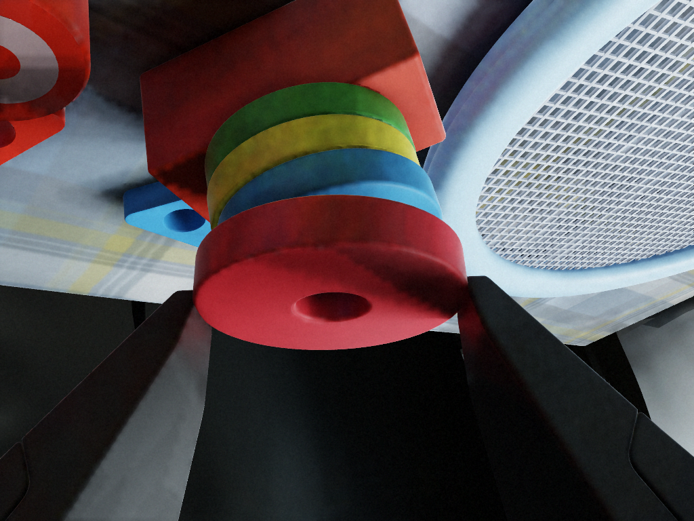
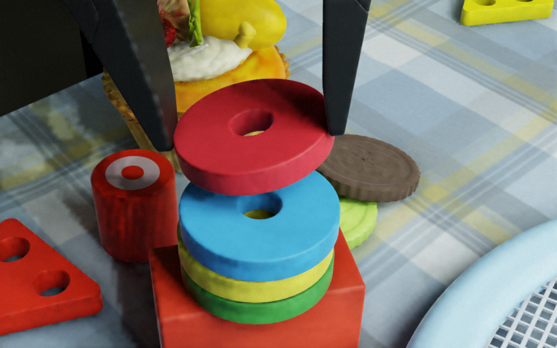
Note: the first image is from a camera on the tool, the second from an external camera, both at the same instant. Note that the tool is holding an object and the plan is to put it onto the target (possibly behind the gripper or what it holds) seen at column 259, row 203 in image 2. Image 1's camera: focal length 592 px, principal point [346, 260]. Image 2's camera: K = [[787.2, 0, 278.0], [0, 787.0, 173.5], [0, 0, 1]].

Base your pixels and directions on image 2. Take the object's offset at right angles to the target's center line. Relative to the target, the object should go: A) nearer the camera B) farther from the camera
A

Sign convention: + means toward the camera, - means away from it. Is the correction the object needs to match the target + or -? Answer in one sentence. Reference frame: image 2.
The correction is +.

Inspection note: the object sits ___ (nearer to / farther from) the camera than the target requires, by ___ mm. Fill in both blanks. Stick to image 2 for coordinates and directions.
Farther from, 14 mm

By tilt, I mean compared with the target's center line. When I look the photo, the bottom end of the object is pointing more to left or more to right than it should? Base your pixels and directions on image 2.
right

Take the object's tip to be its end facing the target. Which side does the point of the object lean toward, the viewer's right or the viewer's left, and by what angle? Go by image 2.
The viewer's right, 11°

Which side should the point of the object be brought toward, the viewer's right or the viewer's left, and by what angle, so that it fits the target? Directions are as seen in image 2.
The viewer's left, 11°

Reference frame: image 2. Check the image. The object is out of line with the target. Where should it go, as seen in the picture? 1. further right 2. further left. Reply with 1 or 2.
1
